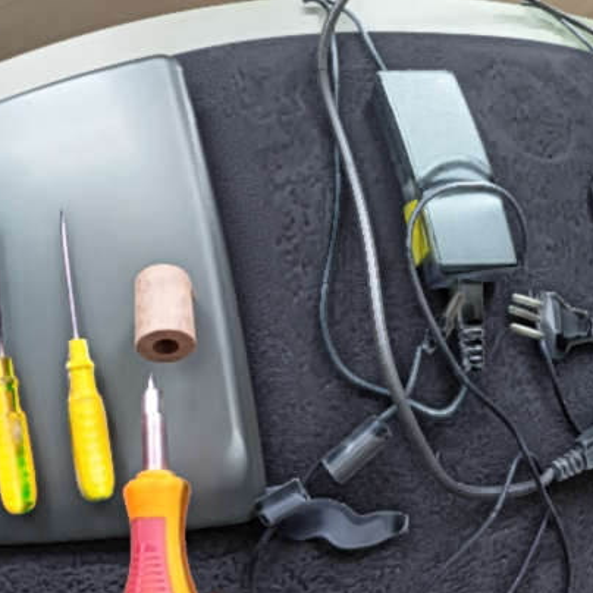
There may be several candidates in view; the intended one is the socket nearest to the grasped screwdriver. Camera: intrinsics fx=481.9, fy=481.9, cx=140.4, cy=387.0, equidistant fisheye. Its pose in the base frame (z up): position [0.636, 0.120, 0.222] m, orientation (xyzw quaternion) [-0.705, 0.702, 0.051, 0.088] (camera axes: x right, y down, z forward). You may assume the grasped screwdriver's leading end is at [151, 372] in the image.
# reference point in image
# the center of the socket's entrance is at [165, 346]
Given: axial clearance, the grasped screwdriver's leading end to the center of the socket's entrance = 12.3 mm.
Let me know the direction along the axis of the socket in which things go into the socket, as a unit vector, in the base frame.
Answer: [0.89, 0.11, -0.44]
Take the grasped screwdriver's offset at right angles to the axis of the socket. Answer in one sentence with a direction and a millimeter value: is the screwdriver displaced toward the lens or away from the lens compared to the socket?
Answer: It is displaced 3 mm toward the lens.
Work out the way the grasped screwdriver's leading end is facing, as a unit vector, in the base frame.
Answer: [0.90, 0.13, -0.41]
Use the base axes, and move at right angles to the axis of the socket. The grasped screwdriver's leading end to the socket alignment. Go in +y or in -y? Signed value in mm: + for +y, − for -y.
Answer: -5
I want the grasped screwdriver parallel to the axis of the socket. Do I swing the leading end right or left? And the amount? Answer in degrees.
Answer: 1 degree right
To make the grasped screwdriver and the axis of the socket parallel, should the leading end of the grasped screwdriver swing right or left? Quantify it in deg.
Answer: 1 degree right
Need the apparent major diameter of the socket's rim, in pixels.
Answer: 27
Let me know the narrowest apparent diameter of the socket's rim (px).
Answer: 15
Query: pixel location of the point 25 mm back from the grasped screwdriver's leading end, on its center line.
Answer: [154, 444]
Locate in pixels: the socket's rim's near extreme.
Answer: [165, 338]
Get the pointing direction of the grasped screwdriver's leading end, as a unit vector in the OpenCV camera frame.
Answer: [-0.03, -0.88, 0.48]
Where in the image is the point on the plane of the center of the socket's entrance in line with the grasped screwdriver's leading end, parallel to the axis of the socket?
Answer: [150, 341]
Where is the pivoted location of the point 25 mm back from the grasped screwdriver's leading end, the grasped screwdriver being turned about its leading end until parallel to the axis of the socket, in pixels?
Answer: [153, 443]
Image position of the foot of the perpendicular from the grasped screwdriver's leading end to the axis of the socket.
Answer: [167, 377]
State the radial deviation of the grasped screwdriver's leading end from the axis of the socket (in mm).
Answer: 6
